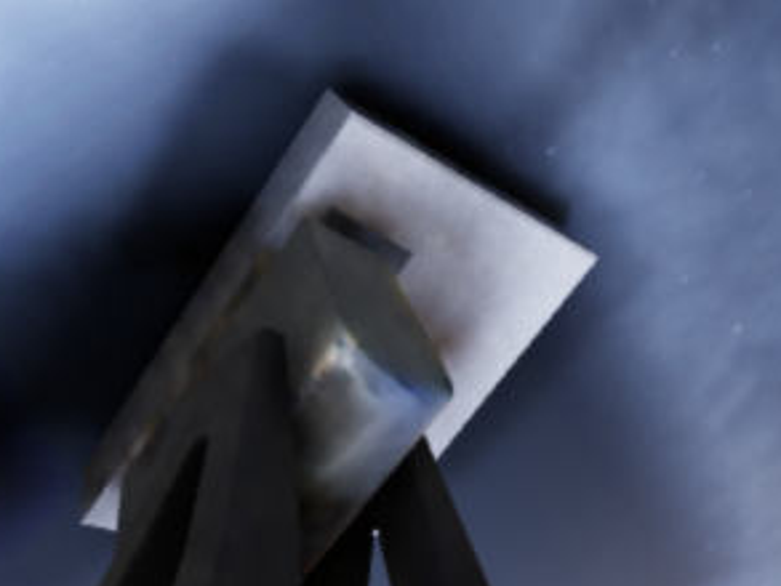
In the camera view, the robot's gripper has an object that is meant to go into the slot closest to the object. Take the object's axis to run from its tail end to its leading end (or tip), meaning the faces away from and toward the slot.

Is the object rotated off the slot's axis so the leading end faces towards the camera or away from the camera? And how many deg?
0°
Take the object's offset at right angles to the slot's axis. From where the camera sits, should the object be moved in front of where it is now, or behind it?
behind
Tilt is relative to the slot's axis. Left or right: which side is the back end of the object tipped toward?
Left
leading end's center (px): [253, 374]
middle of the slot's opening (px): [280, 367]
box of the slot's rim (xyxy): [145, 205, 421, 502]
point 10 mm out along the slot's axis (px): [292, 405]
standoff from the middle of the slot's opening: 3.2 mm
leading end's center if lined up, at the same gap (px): [284, 379]
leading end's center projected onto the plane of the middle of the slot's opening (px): [250, 362]
